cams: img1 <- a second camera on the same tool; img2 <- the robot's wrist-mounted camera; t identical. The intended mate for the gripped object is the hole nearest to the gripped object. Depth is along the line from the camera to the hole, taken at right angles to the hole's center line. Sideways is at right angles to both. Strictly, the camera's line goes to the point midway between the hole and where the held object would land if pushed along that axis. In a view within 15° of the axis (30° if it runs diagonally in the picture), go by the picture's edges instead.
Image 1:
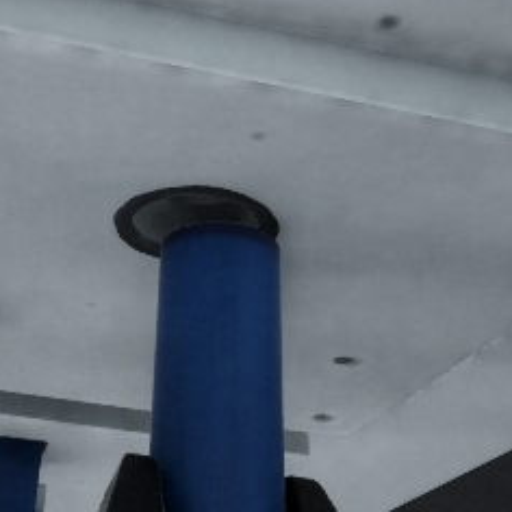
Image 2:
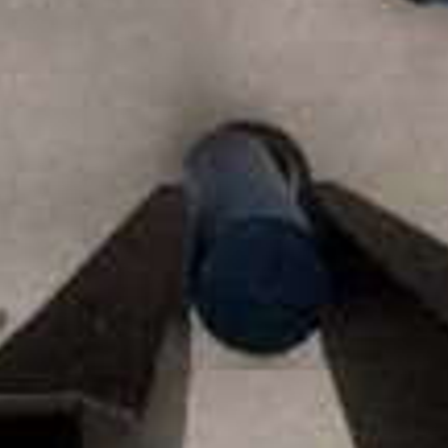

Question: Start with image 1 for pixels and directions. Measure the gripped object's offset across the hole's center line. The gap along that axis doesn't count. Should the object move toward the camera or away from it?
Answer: toward

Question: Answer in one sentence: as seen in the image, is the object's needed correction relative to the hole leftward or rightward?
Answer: Its needed correction is leftward.

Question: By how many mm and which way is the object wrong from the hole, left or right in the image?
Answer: 3.3 mm right
